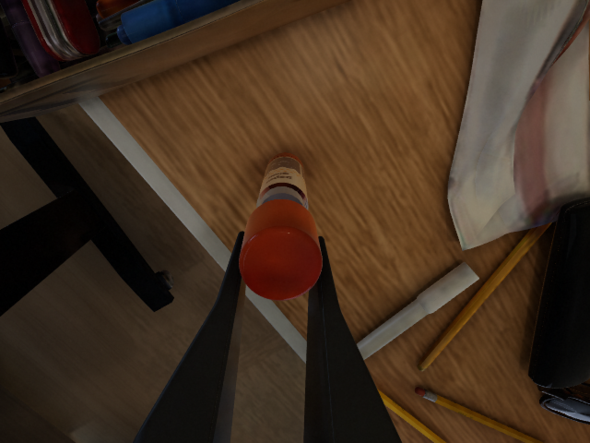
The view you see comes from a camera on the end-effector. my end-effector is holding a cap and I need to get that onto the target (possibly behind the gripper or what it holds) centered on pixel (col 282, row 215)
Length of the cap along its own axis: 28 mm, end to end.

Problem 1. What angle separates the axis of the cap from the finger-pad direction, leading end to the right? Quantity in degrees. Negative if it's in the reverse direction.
-1
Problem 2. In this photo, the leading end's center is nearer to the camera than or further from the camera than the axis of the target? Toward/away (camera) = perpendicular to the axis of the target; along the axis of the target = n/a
Nearer
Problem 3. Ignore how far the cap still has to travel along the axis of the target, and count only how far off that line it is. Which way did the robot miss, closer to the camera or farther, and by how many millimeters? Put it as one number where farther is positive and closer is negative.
-5.0 mm
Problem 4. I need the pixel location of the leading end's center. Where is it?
(281, 232)
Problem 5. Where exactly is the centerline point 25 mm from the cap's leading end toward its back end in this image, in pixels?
(282, 263)
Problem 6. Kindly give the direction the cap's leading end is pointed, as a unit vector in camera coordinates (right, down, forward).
[-0.05, -0.37, 0.93]
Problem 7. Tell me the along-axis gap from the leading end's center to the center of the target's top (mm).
31.6 mm
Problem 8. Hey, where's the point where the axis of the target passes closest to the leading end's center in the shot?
(281, 244)
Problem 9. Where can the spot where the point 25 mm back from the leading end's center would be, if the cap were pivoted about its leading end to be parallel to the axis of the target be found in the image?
(280, 263)
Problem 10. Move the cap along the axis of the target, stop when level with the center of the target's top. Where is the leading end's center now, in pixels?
(281, 205)
